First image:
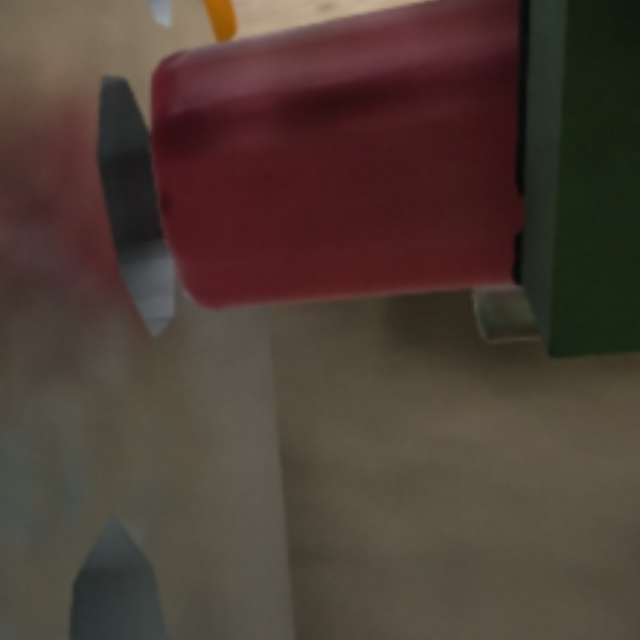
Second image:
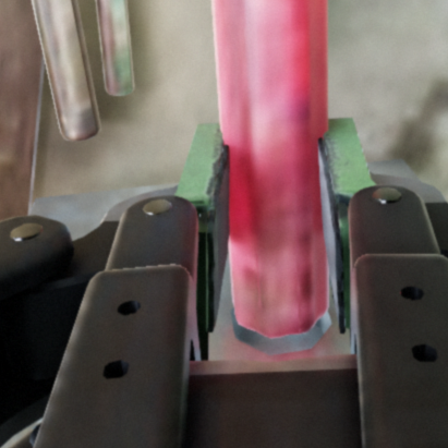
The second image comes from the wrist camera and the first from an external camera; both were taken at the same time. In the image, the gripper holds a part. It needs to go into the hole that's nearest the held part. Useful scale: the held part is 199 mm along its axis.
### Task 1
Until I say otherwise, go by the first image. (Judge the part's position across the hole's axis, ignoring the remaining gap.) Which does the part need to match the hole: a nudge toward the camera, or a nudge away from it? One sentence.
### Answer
It needs a nudge away from the camera.

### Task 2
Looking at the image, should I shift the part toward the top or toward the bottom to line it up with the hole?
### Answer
Shift it toward the bottom of the image.

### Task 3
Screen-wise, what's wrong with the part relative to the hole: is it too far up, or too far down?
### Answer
It's too far up on the screen.

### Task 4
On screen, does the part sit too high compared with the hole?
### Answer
Yes

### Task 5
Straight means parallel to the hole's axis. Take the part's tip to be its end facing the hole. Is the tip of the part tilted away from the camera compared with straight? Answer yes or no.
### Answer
no

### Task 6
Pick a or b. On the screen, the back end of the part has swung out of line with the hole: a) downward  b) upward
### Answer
a

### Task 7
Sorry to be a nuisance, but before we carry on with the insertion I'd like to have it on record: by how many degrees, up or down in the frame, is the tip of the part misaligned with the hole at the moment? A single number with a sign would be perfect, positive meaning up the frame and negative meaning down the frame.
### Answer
+2°

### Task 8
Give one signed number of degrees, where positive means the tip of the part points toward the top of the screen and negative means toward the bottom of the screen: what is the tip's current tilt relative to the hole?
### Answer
2
